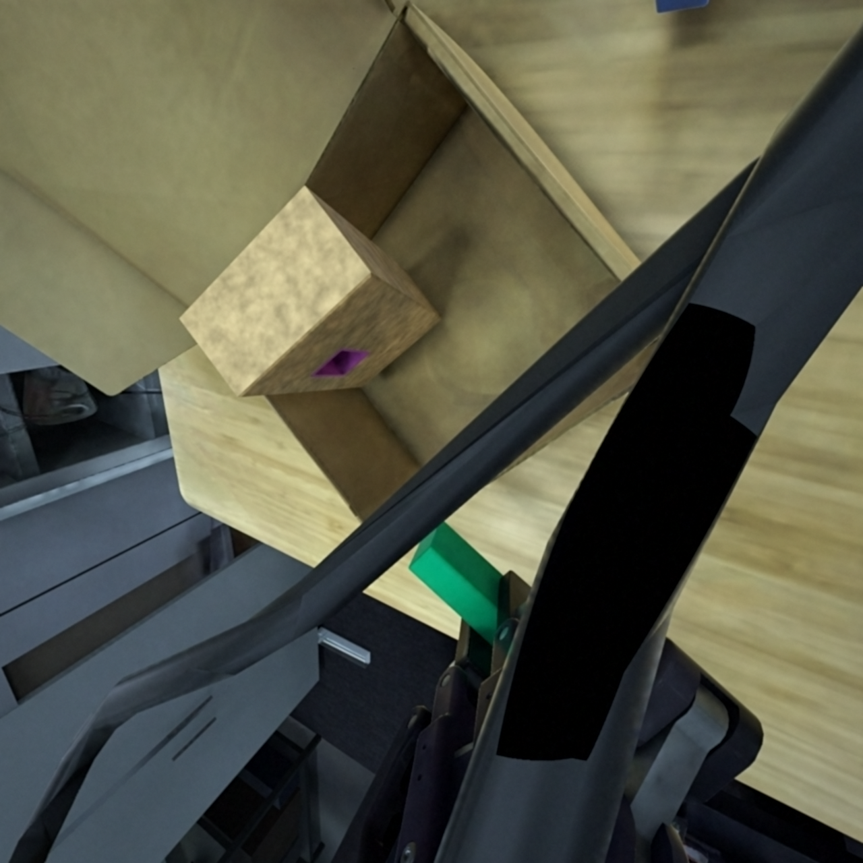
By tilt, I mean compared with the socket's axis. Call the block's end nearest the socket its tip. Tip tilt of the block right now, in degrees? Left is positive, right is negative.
+10.5°

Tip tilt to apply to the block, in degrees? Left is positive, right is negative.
-10.5°

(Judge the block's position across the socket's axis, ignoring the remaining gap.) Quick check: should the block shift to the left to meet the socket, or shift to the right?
It should shift to the right.

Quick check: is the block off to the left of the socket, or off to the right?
It's off to the left.

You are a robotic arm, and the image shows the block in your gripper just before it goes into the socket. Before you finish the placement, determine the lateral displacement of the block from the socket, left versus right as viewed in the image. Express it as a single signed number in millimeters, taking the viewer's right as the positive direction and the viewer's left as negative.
-18 mm
